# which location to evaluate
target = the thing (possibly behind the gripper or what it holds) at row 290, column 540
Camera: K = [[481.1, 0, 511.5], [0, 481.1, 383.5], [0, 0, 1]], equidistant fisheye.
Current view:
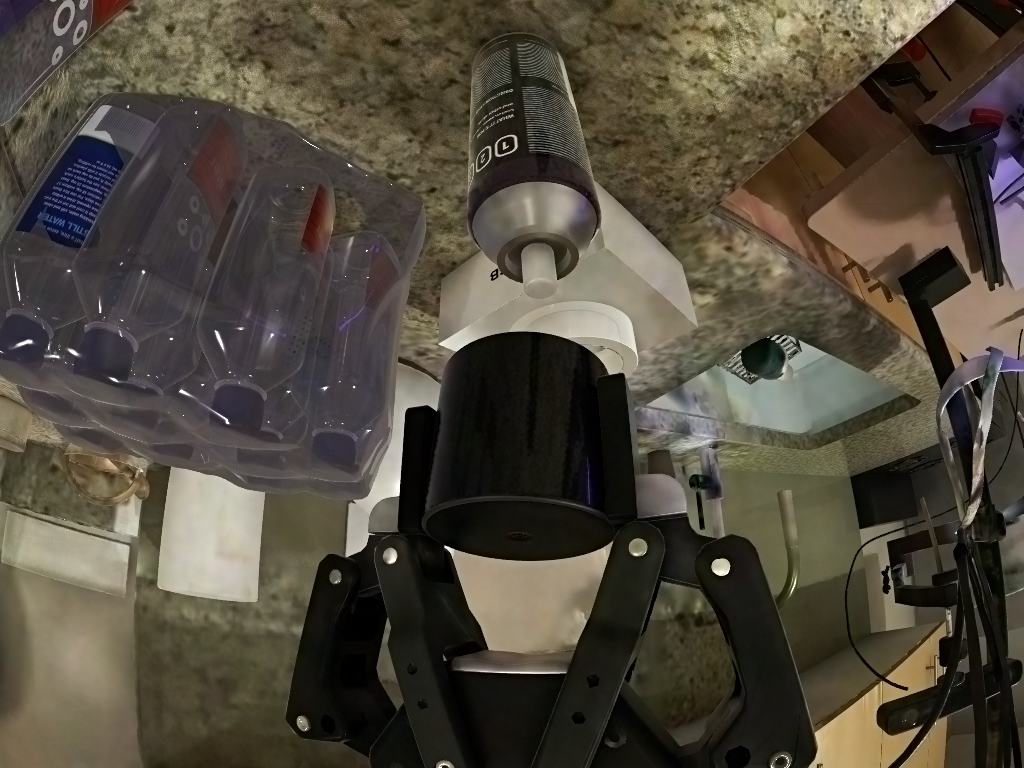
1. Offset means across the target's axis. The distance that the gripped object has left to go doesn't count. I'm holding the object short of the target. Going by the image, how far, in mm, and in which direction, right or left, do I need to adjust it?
7 mm, right
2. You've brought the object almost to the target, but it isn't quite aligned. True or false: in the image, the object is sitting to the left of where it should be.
True
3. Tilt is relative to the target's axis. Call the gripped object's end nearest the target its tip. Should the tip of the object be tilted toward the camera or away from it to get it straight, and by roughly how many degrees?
Toward the camera, 11.9°
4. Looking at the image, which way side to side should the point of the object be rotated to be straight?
Left
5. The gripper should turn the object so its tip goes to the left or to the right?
So the tip goes to the left.
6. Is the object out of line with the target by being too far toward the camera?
Yes
